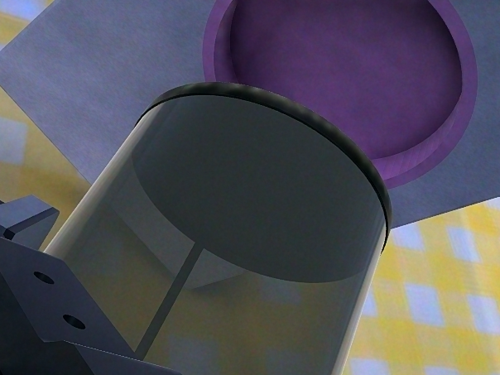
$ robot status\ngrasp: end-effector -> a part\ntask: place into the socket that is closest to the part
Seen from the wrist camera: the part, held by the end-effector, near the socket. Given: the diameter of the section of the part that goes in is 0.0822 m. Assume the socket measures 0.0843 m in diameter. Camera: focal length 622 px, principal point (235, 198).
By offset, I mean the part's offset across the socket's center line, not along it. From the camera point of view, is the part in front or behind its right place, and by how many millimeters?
Behind, 16.0 mm

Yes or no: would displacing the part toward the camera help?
Yes

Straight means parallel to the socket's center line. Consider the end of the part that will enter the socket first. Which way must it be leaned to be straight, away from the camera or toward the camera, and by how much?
Away from the camera, 10°

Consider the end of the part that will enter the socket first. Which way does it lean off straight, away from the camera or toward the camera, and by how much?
Toward the camera, 10°

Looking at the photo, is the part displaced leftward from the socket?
Yes

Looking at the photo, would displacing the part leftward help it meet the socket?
No

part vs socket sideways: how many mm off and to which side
4.0 mm, left
